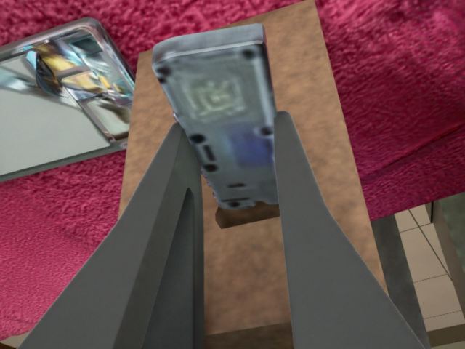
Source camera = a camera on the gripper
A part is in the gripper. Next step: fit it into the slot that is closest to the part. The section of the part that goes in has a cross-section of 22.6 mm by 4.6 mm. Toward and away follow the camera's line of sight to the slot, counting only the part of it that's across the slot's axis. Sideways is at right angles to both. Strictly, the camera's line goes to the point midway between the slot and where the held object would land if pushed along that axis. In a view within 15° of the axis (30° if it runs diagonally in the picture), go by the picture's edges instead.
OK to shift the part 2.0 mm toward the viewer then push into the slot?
Not yet. Tilt the part's back end 5° to the left and 10° away from the viewer, pivoting on its leading end. Twist it 3° anticlockwise, as seen from its back end. Then make that move, and guide it straight in.
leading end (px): x=255, y=201
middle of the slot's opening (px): x=258, y=208
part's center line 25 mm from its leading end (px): x=240, y=158
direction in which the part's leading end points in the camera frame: [0.19, 0.49, 0.85]
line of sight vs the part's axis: 28°
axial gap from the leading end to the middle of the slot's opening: 0.8 mm
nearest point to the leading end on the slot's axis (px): x=257, y=206
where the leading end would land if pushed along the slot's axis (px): x=255, y=203
